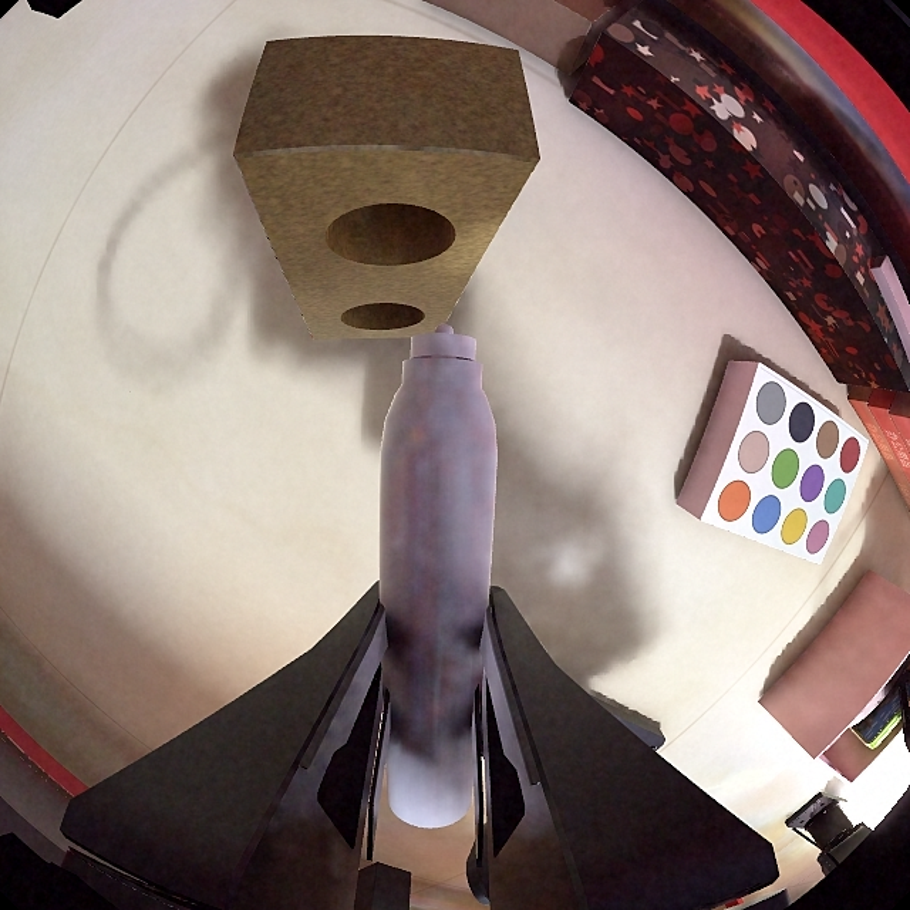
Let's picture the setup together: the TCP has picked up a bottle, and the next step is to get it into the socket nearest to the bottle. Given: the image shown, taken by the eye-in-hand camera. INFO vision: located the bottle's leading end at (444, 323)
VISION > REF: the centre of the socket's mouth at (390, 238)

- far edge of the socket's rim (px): (393, 265)
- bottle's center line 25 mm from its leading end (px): (439, 449)
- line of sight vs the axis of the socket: 61°
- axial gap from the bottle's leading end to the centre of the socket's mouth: 19.8 mm
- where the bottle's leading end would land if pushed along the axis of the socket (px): (440, 236)
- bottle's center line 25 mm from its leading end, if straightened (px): (449, 449)
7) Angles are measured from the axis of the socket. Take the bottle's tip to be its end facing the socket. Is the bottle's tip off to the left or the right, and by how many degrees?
The right, 4°
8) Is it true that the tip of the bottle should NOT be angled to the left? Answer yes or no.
no
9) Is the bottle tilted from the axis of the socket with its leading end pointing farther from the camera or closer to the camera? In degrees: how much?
6° closer
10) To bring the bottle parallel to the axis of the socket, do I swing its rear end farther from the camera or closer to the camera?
closer
